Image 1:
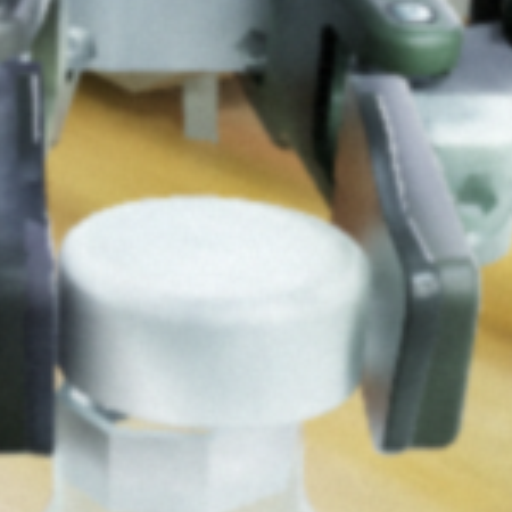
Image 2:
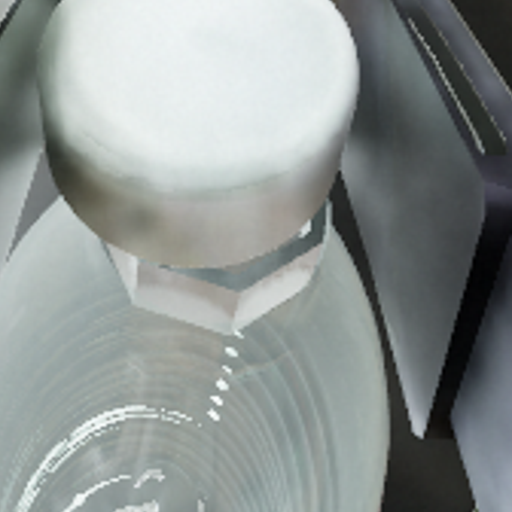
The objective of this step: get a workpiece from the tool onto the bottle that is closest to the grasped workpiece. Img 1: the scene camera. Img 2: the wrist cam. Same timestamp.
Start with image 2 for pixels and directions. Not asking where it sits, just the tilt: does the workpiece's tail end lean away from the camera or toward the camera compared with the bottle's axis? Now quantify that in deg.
1° toward

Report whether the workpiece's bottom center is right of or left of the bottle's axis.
Left

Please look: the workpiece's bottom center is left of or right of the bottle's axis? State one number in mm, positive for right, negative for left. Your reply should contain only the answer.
-3

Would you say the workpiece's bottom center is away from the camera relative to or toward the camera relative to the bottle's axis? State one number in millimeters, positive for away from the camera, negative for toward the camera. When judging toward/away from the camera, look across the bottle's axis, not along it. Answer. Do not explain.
2

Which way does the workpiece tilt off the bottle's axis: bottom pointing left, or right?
Right
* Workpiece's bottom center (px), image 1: (209, 361)
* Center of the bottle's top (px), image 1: (178, 382)
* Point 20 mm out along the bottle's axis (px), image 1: (177, 191)
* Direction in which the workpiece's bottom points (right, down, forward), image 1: [-0.08, 0.93, 0.36]
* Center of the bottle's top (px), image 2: (218, 163)
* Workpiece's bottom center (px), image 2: (194, 119)
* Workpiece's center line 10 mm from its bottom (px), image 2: (198, 51)
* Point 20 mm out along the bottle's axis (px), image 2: (245, 23)
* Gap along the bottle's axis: 3 mm
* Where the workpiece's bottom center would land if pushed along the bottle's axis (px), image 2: (191, 140)
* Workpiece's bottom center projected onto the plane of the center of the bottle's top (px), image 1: (209, 393)
